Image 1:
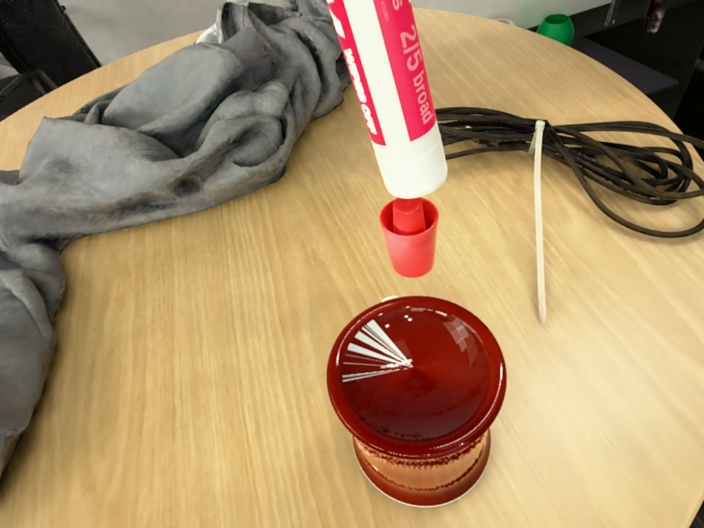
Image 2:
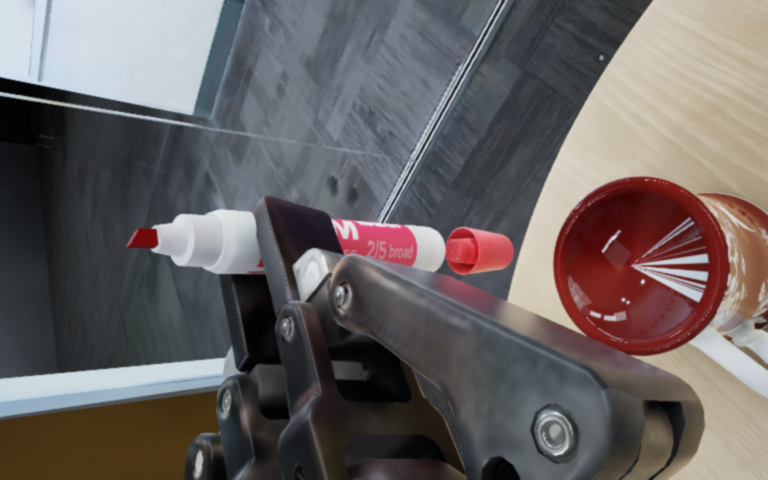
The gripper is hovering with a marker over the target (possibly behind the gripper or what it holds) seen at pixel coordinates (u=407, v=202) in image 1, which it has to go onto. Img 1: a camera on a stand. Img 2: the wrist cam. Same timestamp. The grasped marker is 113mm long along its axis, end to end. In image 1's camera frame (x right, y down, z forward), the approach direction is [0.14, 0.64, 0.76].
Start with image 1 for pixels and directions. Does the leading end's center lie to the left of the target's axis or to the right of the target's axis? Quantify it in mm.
3.1 mm right
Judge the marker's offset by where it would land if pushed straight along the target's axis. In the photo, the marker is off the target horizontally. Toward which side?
The right side
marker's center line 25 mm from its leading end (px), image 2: [383, 248]
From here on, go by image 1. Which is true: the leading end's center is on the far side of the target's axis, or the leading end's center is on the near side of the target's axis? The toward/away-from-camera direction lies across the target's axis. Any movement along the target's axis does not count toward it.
near side
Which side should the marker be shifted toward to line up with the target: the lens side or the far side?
the far side
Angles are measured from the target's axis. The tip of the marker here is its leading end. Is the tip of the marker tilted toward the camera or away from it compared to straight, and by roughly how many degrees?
Toward the camera, 5.2°
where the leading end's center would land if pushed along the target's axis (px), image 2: [445, 251]
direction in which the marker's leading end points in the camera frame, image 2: [0.66, 0.04, 0.75]
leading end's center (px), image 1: [416, 179]
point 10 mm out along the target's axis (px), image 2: [433, 250]
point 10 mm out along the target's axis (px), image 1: [405, 177]
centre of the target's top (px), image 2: [452, 250]
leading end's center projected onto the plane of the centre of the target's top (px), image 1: [417, 204]
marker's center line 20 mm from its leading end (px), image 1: [400, 117]
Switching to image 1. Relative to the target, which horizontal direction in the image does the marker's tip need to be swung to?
Left
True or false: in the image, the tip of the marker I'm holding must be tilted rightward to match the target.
False
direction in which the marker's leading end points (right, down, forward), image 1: [0.31, 0.68, 0.66]
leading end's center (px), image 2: [426, 250]
